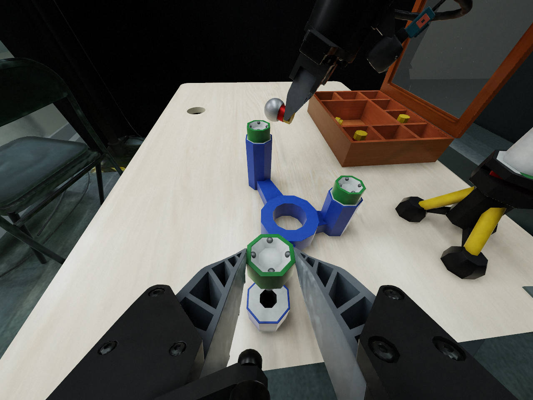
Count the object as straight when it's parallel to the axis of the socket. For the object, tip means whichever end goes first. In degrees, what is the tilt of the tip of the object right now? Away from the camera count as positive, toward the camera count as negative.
-5°

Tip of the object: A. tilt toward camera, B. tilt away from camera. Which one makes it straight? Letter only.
B

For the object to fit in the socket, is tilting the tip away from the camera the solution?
Yes

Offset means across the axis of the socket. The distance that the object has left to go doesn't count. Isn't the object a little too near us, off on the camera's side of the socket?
No

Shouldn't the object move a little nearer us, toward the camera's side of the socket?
Yes

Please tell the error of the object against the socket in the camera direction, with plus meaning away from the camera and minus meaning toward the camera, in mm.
+4.9 mm
